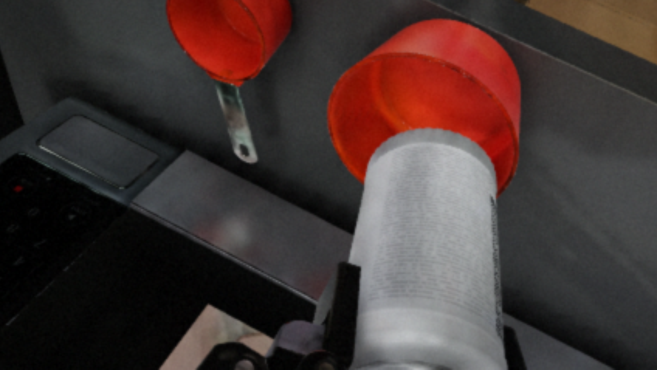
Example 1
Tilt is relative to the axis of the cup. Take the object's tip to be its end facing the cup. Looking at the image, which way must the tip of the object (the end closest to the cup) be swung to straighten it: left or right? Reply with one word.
right

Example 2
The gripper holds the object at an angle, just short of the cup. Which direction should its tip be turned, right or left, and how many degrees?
Right, 13 degrees

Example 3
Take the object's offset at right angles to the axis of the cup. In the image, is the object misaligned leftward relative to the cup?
No

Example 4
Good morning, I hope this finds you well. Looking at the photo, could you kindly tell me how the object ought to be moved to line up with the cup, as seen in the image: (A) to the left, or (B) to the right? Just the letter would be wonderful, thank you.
A

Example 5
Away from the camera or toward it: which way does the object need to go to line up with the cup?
away

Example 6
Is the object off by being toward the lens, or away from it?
Toward the lens, 9.5 mm.

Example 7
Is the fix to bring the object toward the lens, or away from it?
Away from the lens, 9.5 mm.
